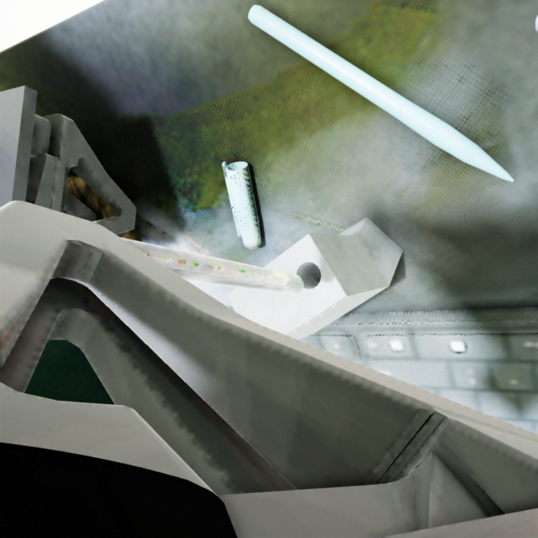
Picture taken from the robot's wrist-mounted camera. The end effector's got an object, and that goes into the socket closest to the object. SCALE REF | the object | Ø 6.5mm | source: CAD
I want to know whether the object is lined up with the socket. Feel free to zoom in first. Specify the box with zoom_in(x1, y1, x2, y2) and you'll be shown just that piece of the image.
zoom_in(240, 210, 410, 380)
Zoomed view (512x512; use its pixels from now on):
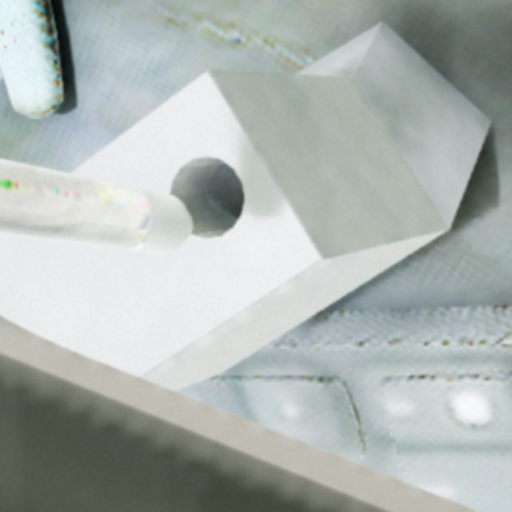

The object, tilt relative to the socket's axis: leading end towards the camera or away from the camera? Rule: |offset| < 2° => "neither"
away

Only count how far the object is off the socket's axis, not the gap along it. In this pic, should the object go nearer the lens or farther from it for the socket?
Farther

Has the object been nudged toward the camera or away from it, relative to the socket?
Toward it
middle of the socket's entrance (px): (206, 197)
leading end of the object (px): (173, 225)
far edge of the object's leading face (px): (150, 228)
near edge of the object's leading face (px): (197, 223)
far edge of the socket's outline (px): (169, 202)
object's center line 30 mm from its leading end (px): (37, 202)
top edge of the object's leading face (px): (171, 200)
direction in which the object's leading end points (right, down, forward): [0.46, 0.10, 0.88]
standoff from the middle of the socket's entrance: 27.1 mm
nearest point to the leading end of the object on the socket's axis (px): (104, 209)
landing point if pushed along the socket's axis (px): (269, 211)
